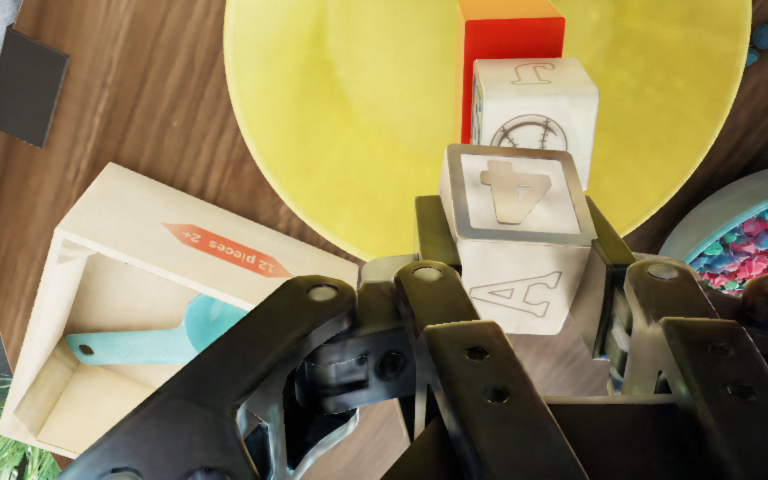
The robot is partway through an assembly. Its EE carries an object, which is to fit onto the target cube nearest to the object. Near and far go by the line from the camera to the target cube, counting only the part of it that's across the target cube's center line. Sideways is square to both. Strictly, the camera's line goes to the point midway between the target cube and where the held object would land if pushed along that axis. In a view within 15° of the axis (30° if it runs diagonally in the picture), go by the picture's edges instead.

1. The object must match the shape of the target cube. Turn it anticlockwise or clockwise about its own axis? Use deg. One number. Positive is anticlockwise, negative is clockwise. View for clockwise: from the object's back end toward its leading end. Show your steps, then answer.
Across its leading end, its midline runs from (435, 191) to (554, 198)
Matched to the target cube, that would run from (435, 197) to (555, 192)
So it's rolled about 7° clockwise
So: +7
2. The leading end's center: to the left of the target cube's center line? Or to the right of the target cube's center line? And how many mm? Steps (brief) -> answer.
Leading end at (495, 194), target cube at (537, 145)
Gap along the axis ≈ 24.6 mm
Pushed straight on, it lands at (485, 153)
Its miss has a component of 51.4 px to the left
Scale that way ≈ 3.77 px/mm
Offset = 51.4 / 3.77 = 13.6 mm
So: left, 13.6 mm
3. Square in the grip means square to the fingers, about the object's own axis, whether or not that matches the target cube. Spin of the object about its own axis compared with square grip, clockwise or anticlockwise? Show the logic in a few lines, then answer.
Across its leading end, its midline runs from (435, 191) to (554, 198)
Square in the fingers, that would run from (435, 195) to (555, 194)
So it's rolled about 5° clockwise
So: clockwise
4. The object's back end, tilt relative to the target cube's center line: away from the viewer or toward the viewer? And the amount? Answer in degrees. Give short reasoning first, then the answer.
Leading end at (495, 194)
30 mm back along its center line: (513, 289)
If it were straight, that would be at (511, 262)
The difference has a component of 29.3 px away from the viewer
At about 3.93 px/mm, that's 29.3 / 3.93 = 7.5 mm
Its back end leans asin(7.5 / 30) = 14° that way, so its leading end points toward the viewer
So: away, 14 degrees
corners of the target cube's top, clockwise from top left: (482, 93), (601, 91), (587, 193), (477, 194)
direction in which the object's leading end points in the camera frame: [-0.02, -0.71, 0.70]
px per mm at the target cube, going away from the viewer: 3.3
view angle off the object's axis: 43 degrees
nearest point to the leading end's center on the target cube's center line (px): (553, 186)
